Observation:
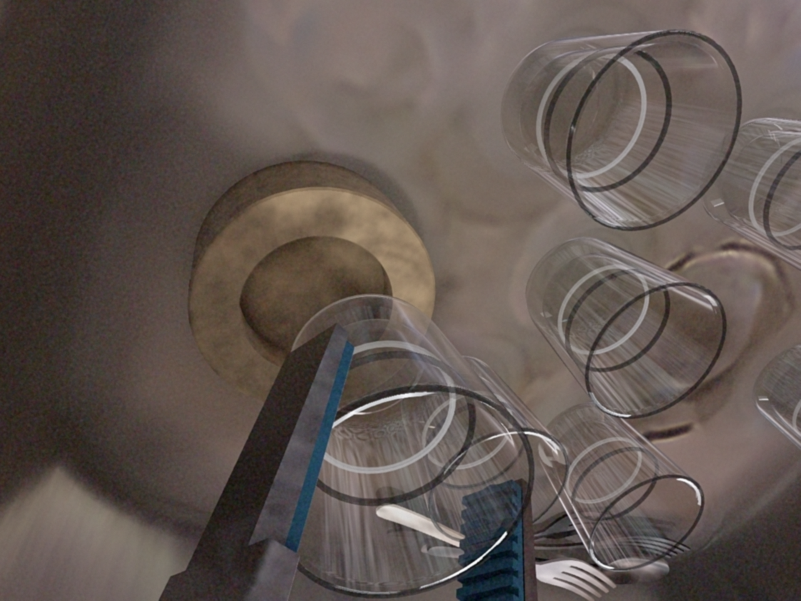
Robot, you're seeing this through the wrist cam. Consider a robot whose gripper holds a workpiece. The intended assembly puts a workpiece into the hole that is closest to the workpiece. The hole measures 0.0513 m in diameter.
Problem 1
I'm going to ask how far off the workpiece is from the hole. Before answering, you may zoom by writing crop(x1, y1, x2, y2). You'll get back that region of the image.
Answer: crop(180, 160, 610, 590)
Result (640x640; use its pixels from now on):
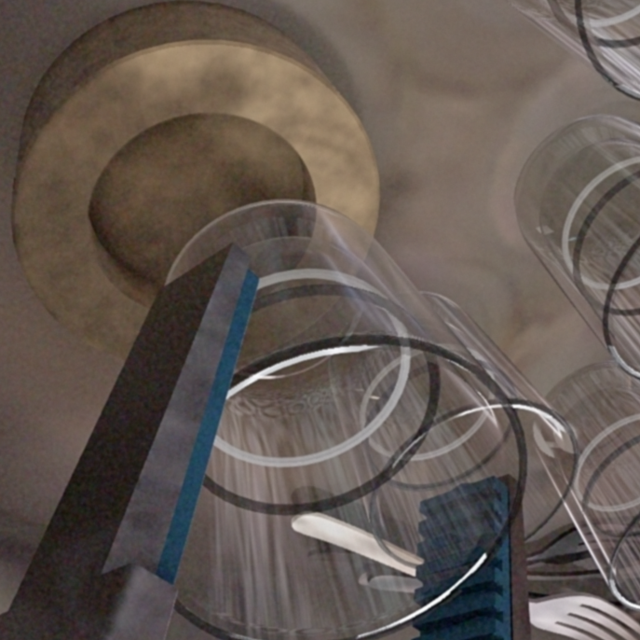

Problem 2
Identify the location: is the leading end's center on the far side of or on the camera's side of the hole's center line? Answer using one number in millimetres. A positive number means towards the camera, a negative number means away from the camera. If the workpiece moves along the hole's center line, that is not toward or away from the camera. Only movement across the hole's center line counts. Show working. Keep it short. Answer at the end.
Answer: Leading end at (276, 301), hole at (205, 220)
Gap along the axis ≈ 24.6 mm
Pushed straight in, it lands at (254, 244)
Its miss has a component of 37.9 px away from the camera
Scale that way ≈ 3.81 px/mm
Offset = 37.9 / 3.81 = 9.9 mm
Final answer: -9.9

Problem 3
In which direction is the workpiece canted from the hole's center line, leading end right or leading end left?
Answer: Right

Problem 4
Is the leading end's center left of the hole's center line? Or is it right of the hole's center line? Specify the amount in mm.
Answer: Right, 8.7 mm

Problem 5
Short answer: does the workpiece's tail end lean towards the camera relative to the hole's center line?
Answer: Yes

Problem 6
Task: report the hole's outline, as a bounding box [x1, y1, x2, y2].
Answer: [87, 112, 315, 316]

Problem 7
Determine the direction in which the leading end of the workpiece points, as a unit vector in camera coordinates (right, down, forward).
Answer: [-0.21, -0.40, 0.89]

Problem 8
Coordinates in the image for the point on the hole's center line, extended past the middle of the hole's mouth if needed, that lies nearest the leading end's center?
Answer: (222, 276)
